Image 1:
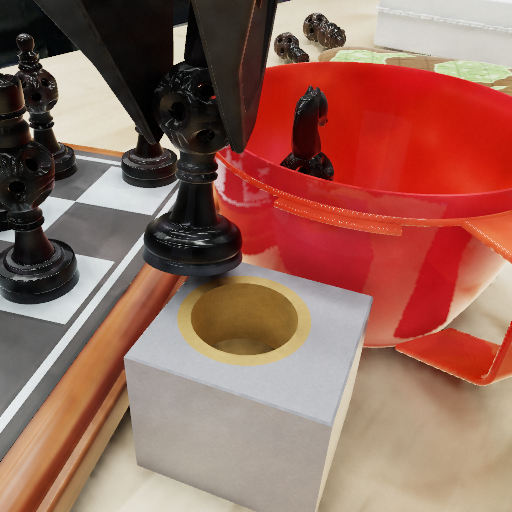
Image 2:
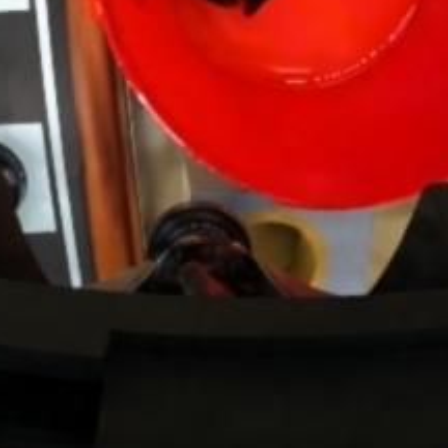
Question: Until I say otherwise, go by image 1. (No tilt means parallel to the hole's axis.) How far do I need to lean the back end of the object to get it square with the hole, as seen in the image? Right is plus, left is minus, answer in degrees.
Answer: -2.4°
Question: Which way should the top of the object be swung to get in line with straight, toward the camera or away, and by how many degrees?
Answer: Toward the camera, 11.6°
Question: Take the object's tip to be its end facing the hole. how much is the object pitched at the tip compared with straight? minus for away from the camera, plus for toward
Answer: +11.6°
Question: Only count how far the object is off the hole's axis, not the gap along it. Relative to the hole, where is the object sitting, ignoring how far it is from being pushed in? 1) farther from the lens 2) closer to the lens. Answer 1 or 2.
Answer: 1
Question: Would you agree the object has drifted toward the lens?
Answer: No
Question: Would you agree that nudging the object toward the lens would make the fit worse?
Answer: No
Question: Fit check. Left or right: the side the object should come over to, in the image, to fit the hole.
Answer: Right
